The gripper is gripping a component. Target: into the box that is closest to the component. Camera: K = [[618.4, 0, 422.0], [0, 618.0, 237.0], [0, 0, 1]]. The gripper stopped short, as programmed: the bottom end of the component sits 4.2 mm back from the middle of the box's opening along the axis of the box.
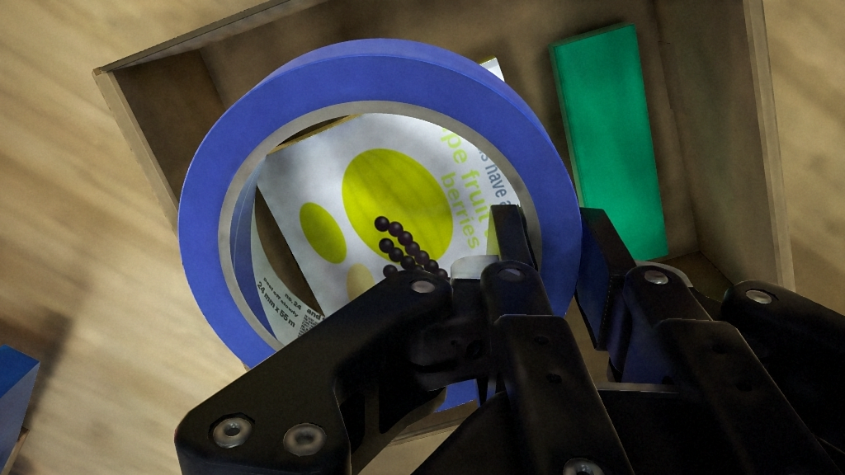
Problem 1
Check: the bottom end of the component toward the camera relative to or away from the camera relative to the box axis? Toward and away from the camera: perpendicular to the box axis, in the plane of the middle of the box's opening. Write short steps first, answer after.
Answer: Leading end at [386, 222], box at [477, 223]
Gap along the axis ≈ 4.2 mm
Pushed straight in, it lands at [387, 217]
Its miss has a component of 8.7 px toward the camera
Scale that way ≈ 3.17 px/mm
Offset = 8.7 / 3.17 = 2.7 mm
=> Toward
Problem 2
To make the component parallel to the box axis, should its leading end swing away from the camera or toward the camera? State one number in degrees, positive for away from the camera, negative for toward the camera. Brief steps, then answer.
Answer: If it were straight, the component would be seen about 21° from end-on
It's seen about 24° from end-on
Its tail end leans 24 - 21 = 3° away from the camera, so its leading end points toward the camera
=> 3
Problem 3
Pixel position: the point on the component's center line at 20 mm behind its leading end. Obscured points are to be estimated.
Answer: [381, 253]
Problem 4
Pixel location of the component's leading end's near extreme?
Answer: [375, 37]
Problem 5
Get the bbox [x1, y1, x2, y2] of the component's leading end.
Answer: [209, 39, 566, 366]
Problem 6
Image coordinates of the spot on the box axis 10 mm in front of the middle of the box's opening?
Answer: [480, 235]
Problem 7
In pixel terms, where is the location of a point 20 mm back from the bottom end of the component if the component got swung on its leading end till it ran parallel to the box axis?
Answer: [382, 248]
